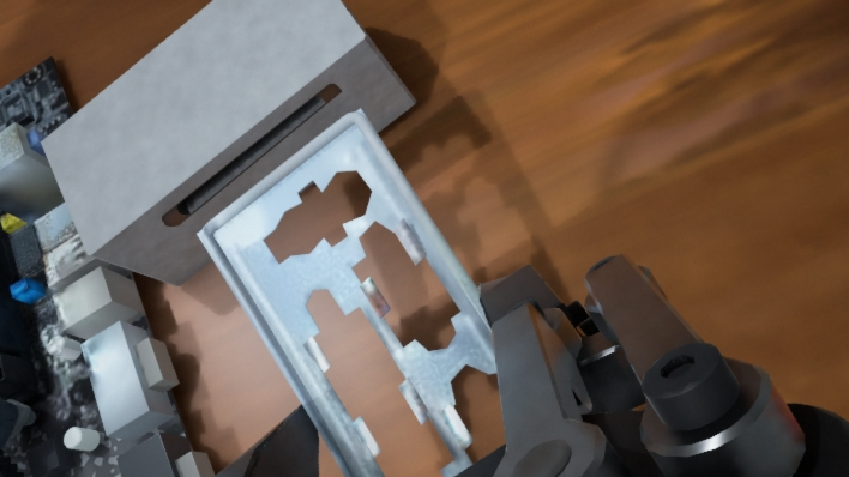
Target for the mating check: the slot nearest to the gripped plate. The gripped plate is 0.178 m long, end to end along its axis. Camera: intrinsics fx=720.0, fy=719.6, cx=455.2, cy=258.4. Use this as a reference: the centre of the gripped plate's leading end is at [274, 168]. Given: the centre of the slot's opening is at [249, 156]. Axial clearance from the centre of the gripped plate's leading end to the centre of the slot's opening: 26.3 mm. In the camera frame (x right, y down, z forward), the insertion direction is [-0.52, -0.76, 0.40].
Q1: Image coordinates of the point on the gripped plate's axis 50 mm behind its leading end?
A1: [385, 343]
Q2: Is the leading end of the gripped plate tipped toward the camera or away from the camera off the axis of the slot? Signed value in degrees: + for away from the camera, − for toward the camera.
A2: -13.2
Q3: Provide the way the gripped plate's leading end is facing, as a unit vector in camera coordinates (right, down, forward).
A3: [-0.55, -0.82, 0.17]
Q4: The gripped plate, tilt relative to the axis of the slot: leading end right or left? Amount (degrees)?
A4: left, 2.1°
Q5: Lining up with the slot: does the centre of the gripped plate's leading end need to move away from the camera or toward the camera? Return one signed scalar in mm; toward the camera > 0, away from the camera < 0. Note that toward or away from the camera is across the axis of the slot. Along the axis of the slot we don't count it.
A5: -25
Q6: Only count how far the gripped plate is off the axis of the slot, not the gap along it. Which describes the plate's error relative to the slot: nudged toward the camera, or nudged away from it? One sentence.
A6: It's nudged toward the camera.
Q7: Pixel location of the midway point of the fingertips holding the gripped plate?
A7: [397, 352]
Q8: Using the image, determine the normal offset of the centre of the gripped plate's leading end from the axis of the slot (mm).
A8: 25 mm
